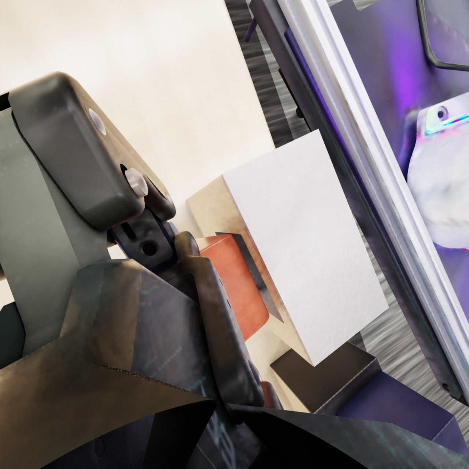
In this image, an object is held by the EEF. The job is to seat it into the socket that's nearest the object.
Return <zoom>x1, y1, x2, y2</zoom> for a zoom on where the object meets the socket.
<zoom>140, 150, 360, 370</zoom>
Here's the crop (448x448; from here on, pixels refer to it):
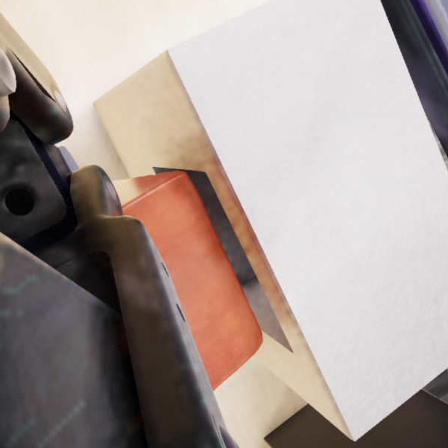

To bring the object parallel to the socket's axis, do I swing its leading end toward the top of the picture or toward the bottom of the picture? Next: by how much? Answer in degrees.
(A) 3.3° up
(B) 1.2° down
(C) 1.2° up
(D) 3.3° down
D

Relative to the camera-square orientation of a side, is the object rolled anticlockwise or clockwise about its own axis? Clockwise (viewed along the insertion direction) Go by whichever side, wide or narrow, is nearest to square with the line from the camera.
clockwise

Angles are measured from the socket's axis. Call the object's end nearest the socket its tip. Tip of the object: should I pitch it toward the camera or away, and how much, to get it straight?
Toward, 15.1°

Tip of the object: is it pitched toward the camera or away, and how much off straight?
Away, 15.1°

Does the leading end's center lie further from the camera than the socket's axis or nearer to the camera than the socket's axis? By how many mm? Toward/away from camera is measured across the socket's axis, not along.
0.4 mm further

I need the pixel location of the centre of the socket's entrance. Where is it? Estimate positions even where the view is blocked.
(213, 248)

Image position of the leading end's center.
(179, 253)

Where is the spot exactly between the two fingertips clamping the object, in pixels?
(121, 283)

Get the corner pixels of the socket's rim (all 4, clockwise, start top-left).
(152, 166), (205, 171), (294, 354), (219, 300)

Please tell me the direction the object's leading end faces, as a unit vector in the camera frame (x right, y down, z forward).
[0.74, -0.43, 0.51]

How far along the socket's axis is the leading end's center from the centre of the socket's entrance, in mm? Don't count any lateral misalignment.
9.4 mm

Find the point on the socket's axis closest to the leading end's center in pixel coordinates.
(186, 264)

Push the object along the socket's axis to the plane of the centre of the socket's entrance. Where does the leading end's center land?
(206, 236)
